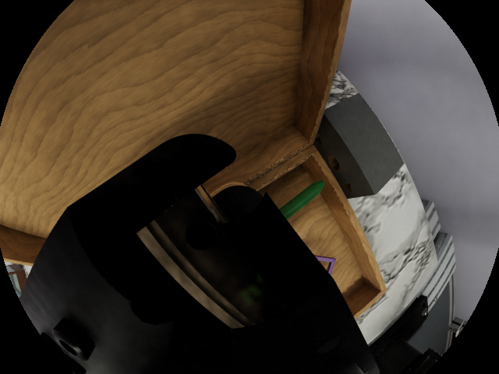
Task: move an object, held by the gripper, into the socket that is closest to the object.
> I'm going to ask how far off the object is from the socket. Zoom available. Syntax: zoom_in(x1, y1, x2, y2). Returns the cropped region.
zoom_in(260, 130, 360, 230)
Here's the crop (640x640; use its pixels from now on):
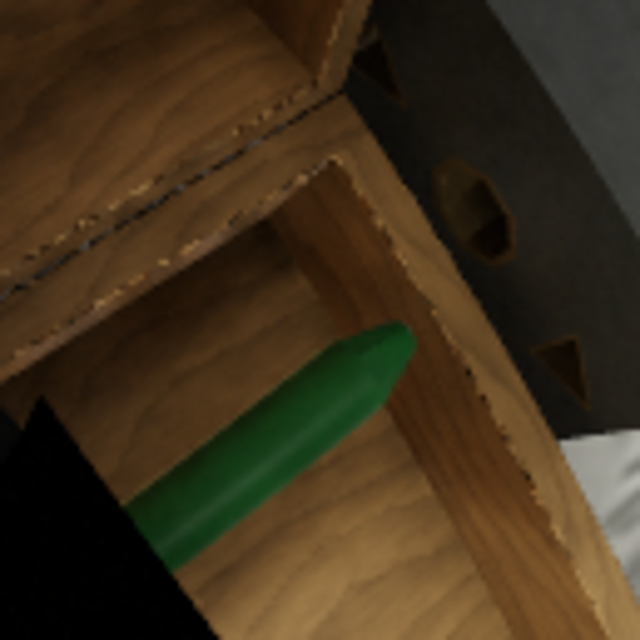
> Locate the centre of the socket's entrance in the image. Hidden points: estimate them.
(473, 213)
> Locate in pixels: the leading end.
(404, 333)
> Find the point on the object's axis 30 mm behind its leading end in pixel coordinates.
(196, 500)
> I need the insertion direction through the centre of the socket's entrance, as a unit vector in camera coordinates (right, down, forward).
[0.85, -0.53, 0.09]
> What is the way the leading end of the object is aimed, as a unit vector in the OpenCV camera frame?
[0.81, -0.57, 0.09]
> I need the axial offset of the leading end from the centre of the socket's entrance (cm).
1.6 cm
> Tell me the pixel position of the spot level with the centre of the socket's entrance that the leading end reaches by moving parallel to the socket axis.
(499, 262)
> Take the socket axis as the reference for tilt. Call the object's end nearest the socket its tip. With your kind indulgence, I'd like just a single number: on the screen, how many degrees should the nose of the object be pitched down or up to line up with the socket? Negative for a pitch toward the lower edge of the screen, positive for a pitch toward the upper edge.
-3°
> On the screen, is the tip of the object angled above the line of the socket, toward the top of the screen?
Yes
